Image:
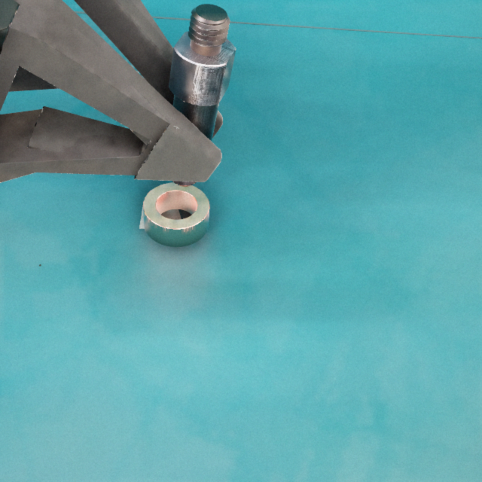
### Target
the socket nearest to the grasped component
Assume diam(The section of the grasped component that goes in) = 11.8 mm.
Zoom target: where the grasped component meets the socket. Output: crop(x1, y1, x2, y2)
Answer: crop(110, 50, 320, 260)
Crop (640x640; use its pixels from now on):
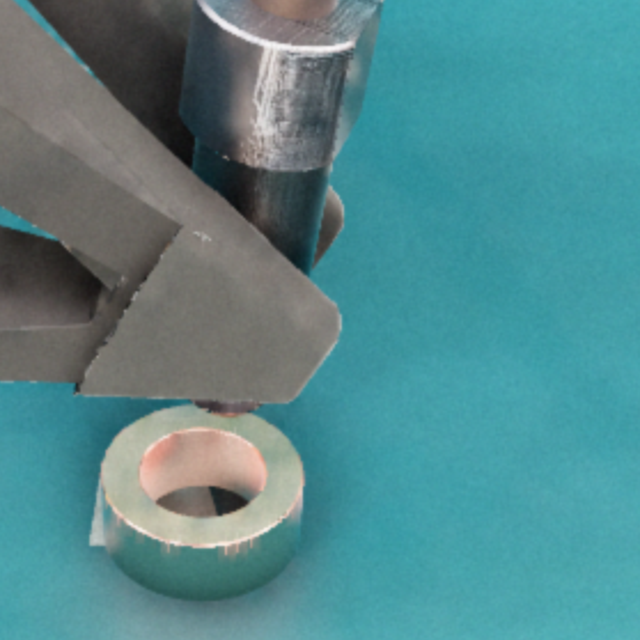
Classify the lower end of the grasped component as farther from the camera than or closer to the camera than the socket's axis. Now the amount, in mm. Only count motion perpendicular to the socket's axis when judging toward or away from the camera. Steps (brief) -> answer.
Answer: Leading end at [221, 390], socket at [202, 472]
Gap along the axis ≈ 10.4 mm
Pushed straight in, it lands at [220, 452]
Its miss has a component of 20.5 px farther from the camera
Scale that way ≈ 5.63 px/mm
Offset = 20.5 / 5.63 = 3.6 mm
=> Farther, 3.6 mm
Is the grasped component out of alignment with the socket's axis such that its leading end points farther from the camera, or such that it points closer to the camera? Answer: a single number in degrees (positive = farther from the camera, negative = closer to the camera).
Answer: 0
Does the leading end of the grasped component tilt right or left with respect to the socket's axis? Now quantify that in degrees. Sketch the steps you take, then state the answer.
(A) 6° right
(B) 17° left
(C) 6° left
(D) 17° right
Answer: Leading end at [221, 390]
50 mm back along its center line: [280, 34]
If it were straight, that would be at [228, 27]
The difference has a component of 52.8 px right
At about 9.77 px/mm, that's 52.8 / 9.77 = 5.4 mm
Its top leans asin(5.4 / 50) = 6° that way, so its leading end points left
=> C
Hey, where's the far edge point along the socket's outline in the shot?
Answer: [203, 429]
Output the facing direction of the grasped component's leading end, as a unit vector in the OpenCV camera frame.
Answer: [-0.19, 0.66, 0.73]
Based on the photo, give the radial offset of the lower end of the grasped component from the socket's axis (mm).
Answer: 4.3 mm
